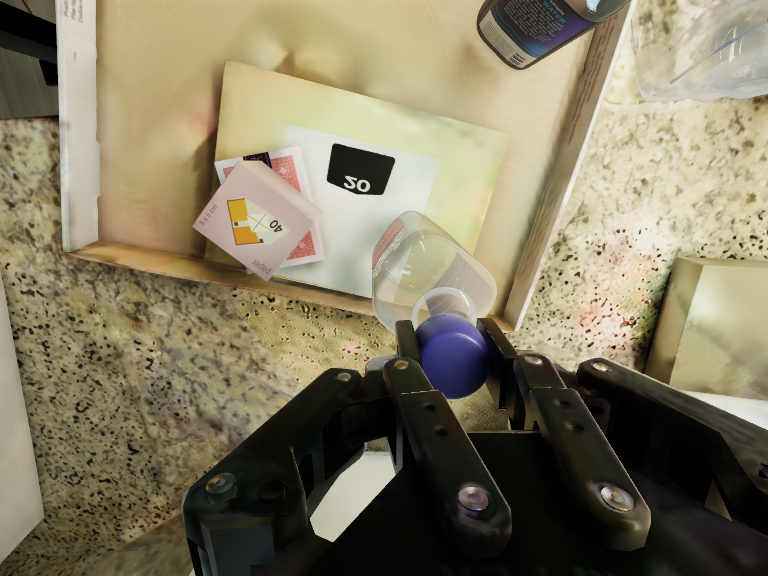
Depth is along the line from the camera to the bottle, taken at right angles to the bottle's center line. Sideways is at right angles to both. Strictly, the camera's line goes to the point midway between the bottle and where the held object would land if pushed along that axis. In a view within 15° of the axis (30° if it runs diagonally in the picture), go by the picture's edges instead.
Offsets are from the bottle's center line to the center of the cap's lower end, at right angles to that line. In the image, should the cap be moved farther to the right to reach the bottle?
Yes
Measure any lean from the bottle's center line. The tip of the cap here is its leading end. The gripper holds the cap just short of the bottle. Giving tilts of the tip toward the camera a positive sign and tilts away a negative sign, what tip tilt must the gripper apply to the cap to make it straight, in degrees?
+2°
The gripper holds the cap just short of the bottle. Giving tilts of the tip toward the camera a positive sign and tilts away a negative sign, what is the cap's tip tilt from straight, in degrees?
-2°
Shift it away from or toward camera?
Away
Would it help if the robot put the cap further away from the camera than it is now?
Yes
